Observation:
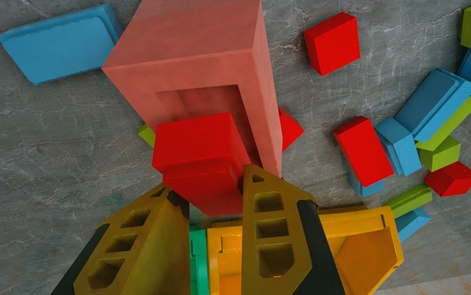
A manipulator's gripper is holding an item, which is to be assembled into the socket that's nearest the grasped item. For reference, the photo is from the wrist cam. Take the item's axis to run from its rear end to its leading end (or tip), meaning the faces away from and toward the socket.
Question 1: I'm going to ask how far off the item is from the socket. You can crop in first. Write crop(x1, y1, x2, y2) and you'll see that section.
crop(80, 20, 300, 240)
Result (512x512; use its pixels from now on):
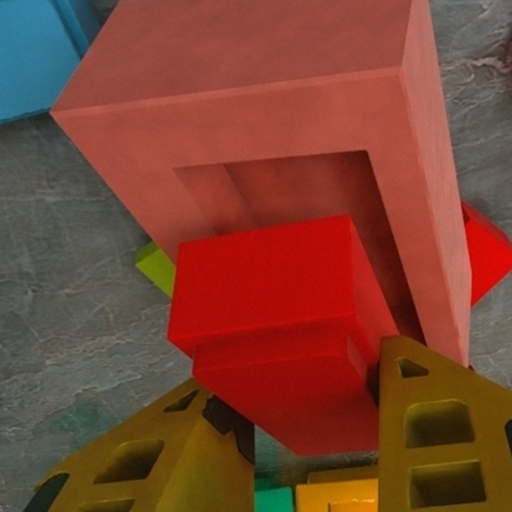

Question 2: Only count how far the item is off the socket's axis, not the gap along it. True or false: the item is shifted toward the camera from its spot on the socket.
False

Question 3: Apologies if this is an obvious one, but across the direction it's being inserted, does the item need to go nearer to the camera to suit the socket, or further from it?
nearer

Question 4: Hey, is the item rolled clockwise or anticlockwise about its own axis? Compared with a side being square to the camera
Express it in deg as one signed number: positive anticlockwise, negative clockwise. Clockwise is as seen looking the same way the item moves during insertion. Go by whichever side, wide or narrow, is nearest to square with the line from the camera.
+17

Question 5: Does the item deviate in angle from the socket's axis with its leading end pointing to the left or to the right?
left

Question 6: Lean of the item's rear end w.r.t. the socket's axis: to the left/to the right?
right

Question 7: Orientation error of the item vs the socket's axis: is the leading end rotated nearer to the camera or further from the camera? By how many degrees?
nearer, 2°

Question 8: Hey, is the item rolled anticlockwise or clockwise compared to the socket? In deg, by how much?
clockwise, 1°

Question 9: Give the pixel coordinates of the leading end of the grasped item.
(315, 310)

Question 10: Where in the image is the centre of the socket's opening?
(322, 275)

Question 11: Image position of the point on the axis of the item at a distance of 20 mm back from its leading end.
(315, 397)

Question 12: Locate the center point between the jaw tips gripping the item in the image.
(311, 335)

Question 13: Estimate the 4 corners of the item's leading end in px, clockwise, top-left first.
(178, 242), (349, 213), (408, 356), (293, 371)

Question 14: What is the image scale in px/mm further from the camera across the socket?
2.5

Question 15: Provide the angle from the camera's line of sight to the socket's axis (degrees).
56°

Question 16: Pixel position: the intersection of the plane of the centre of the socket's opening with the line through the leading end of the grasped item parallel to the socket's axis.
(320, 284)
